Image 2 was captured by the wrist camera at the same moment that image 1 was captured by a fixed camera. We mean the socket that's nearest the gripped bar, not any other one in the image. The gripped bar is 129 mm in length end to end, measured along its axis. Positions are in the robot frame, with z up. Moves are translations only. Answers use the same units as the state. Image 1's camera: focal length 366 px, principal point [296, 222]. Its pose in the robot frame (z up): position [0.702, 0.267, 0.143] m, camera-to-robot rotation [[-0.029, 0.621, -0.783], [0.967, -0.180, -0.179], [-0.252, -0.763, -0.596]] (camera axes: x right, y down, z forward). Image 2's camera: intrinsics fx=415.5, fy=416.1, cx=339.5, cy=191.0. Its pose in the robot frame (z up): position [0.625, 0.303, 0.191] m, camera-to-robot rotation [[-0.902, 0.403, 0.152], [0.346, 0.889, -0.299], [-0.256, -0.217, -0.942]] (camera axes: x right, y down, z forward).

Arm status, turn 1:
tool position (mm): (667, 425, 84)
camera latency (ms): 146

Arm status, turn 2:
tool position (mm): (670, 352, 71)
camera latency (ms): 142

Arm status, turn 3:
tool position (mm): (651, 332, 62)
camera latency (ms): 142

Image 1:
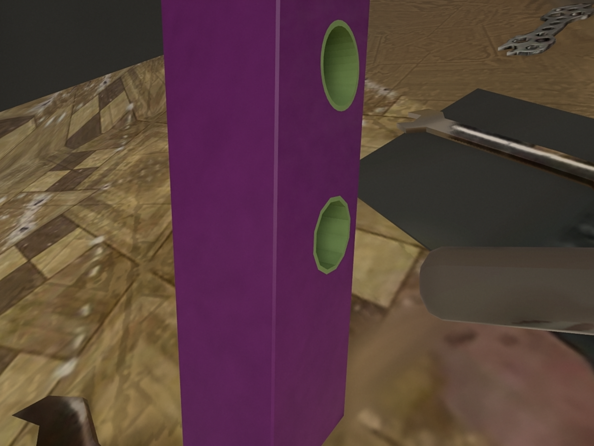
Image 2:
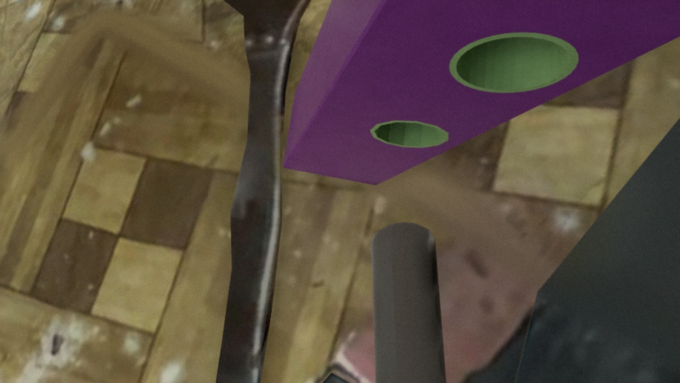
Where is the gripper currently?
(651, 332, 62)
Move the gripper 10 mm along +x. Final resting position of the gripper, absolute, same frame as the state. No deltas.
(661, 332, 62)
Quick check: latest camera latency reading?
142 ms
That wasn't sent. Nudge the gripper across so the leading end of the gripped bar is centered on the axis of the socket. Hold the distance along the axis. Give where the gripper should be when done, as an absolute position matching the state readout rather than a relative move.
(650, 332, 73)
